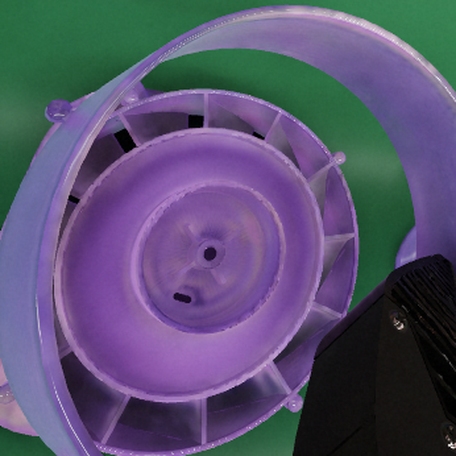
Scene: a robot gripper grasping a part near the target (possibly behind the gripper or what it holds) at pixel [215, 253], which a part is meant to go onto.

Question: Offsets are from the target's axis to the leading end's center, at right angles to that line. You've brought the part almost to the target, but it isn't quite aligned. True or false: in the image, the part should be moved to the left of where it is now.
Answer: True
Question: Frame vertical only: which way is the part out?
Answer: Toward the top
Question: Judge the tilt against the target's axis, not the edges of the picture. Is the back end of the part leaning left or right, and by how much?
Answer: Right, 6°
